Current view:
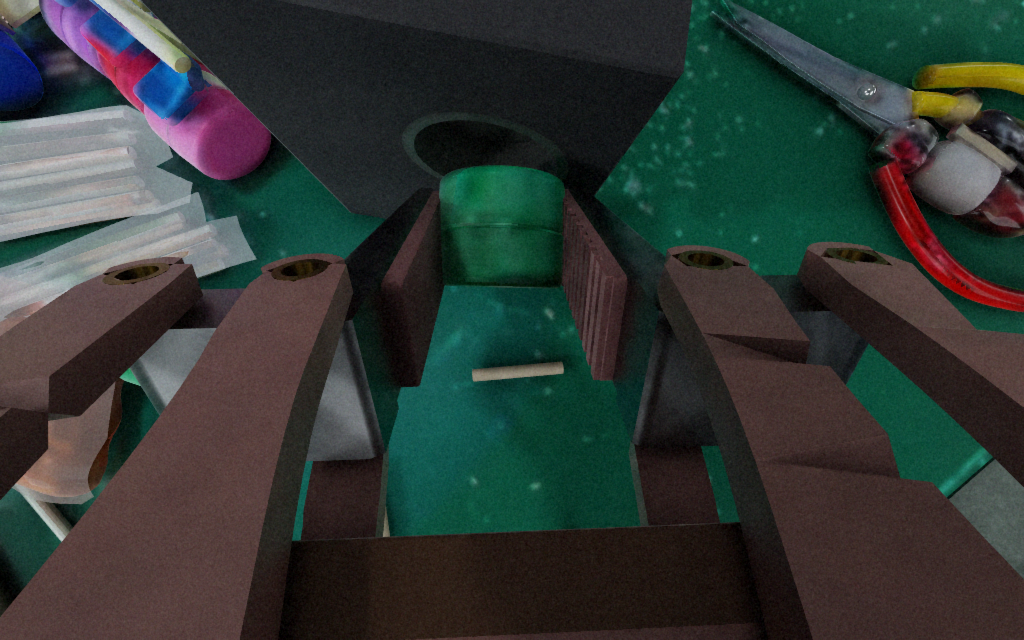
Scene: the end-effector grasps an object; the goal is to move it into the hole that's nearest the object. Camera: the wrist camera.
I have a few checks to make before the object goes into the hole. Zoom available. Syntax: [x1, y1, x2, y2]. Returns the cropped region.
[330, 40, 640, 350]
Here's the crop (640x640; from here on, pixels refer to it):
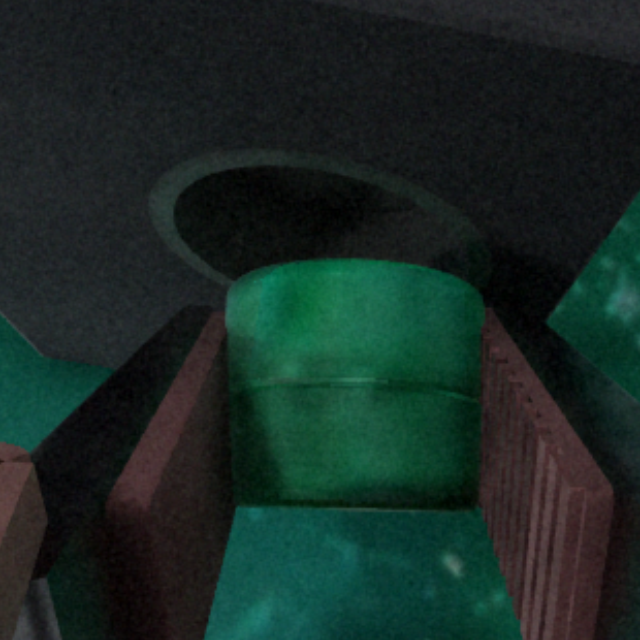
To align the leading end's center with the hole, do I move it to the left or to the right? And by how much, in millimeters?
Left, 5.0 mm
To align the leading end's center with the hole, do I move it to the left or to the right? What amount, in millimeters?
Left, 5.0 mm
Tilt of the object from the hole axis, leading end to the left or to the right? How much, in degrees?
Left, 8.0°
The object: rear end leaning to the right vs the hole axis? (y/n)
Yes
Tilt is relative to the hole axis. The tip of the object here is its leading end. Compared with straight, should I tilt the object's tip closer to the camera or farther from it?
Farther from the camera.
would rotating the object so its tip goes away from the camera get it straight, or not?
yes
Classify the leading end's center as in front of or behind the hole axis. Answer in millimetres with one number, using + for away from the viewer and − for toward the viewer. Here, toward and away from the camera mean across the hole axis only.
-3.0
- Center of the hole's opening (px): [322, 252]
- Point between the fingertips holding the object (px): [353, 385]
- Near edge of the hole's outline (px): [331, 170]
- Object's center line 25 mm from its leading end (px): [351, 498]
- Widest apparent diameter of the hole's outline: 301 px
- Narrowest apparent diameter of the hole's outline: 137 px
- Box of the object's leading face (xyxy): [227, 254, 483, 324]
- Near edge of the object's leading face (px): [369, 254]
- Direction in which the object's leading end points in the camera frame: [0.02, -1.00, -0.07]
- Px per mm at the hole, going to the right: 7.9
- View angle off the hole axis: 64.6°
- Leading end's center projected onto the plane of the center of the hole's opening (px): [363, 249]
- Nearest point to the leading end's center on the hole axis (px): [315, 296]
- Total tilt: 11.3°
